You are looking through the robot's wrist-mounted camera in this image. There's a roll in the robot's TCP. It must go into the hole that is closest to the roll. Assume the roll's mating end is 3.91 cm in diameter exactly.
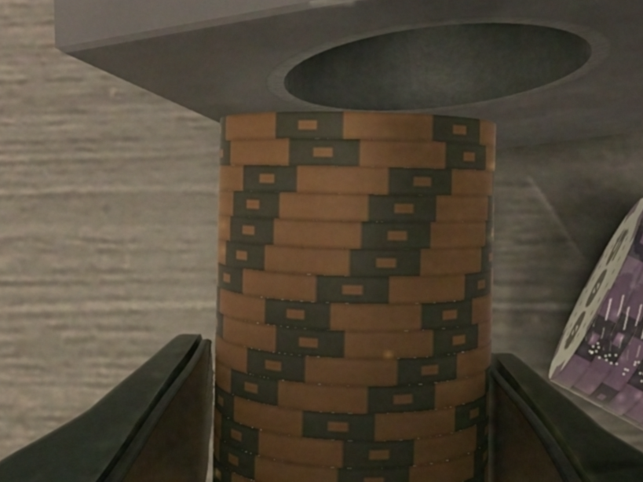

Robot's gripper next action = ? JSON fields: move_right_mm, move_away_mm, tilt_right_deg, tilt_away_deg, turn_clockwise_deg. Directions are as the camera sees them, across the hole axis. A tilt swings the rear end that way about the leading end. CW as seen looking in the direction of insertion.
{"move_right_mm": 11.6, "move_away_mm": -1.7, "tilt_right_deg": 6, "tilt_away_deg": -8, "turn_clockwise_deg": 0}
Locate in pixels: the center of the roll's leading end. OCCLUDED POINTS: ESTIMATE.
[357, 122]
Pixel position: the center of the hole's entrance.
[434, 73]
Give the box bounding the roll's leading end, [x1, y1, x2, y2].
[220, 110, 495, 130]
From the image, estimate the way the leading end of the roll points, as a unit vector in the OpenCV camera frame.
[0.02, -1.00, 0.00]
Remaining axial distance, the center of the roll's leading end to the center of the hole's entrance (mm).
5.5 mm
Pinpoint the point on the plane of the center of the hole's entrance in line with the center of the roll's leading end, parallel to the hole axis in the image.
[354, 84]
